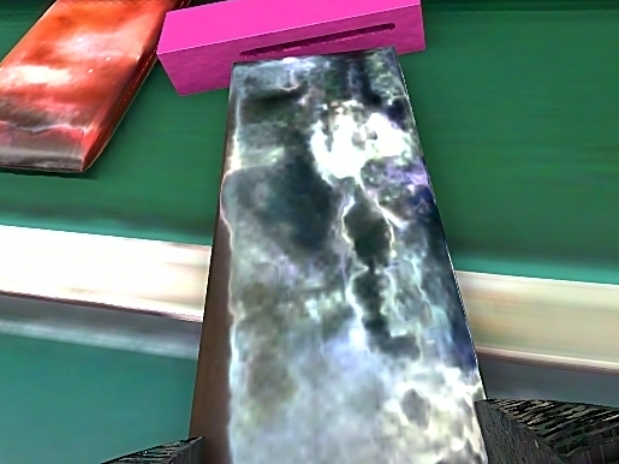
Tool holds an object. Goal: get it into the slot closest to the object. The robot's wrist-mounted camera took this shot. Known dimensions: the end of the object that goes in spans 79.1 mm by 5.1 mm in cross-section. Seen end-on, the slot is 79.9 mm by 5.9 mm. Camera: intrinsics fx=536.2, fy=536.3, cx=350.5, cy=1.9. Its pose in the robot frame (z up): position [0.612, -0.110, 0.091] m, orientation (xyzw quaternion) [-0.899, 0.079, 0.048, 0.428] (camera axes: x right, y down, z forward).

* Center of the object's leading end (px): (314, 54)
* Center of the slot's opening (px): (317, 41)
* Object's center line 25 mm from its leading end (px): (317, 91)
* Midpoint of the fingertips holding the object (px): (343, 429)
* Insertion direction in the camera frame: [-0.10, -0.62, 0.78]
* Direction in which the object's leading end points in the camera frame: [-0.10, -0.58, 0.81]
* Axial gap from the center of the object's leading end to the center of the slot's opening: 11.6 mm
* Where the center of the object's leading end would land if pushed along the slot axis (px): (313, 38)
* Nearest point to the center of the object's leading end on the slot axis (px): (318, 57)
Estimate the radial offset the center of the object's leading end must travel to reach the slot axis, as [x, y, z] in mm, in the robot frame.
[1.6, 0.0, -2.1]
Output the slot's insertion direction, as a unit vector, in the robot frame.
[0.00, 1.00, 0.00]
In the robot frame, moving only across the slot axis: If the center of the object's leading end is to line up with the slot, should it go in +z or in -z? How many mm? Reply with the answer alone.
2.1 mm -z
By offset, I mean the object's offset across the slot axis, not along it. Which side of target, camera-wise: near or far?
Near.
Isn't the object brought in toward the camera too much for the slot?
Yes
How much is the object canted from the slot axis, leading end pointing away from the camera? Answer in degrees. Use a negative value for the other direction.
3
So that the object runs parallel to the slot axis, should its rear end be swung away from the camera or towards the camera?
Away
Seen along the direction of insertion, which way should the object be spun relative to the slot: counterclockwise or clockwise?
It should be spun counterclockwise.
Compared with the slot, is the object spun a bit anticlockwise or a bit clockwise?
clockwise
